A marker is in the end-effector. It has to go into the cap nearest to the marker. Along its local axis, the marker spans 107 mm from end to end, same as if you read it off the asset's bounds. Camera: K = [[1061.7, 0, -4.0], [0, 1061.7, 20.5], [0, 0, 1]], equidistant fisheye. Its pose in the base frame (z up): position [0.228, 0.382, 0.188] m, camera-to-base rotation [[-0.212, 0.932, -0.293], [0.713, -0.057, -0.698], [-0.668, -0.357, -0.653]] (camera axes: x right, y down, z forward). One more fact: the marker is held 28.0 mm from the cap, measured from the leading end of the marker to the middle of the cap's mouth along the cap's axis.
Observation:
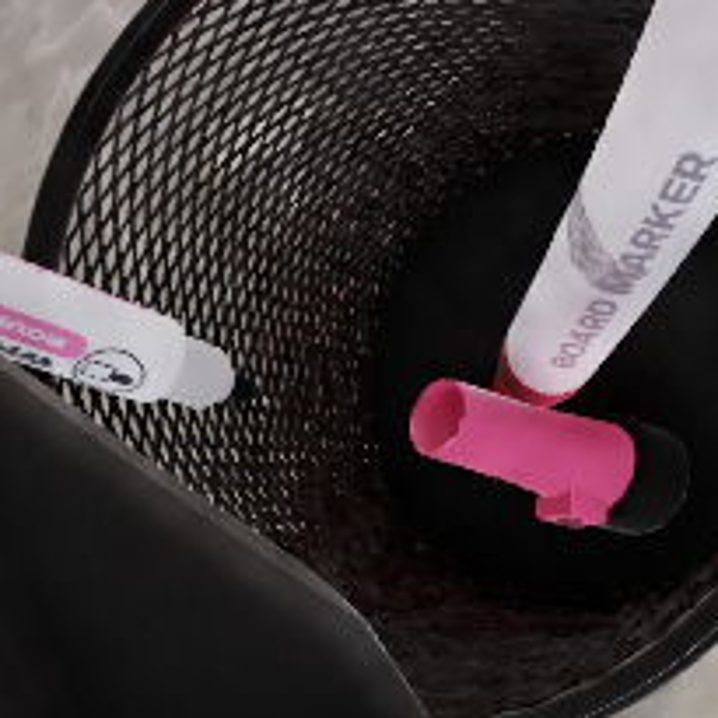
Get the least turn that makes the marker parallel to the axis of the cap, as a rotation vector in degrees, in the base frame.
[8, -1, 1]
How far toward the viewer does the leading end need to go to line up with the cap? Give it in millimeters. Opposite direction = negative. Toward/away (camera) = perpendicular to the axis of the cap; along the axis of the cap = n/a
-0.5
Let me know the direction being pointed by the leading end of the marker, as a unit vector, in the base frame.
[0.12, 0.35, -0.93]
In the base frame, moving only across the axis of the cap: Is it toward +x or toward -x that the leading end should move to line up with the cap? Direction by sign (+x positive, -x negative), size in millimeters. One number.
-4.5
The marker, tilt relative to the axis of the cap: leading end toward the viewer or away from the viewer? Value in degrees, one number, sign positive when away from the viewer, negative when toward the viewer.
+8
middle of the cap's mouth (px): (436, 416)
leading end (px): (257, 395)
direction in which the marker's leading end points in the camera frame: [0.85, 0.43, 0.32]
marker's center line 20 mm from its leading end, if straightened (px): (110, 343)
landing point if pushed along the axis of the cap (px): (426, 449)
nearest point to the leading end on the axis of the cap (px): (268, 358)
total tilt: 8 degrees
